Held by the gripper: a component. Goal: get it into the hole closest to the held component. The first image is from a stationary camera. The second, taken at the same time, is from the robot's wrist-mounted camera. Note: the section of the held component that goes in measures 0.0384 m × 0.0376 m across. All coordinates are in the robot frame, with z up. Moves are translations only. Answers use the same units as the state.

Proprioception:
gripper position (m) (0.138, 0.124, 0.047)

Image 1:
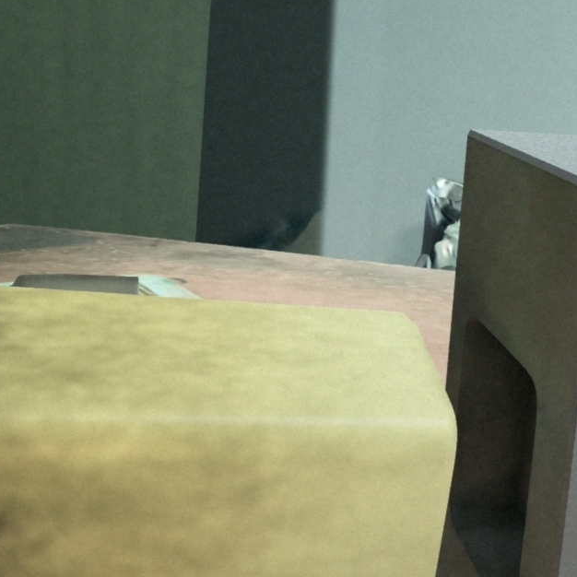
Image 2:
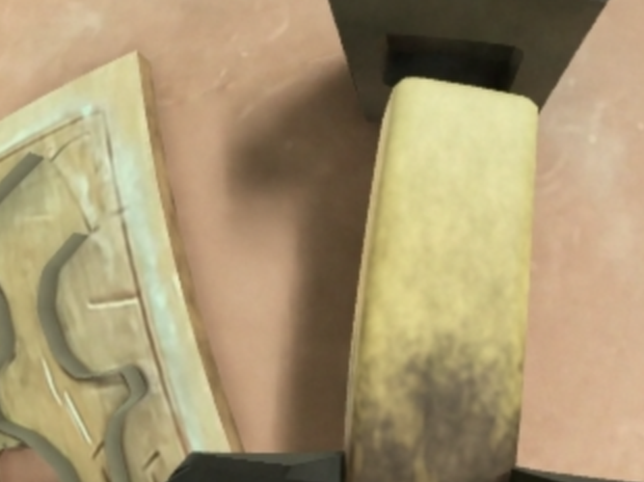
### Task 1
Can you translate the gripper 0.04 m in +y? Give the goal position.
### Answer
(0.138, 0.164, 0.047)
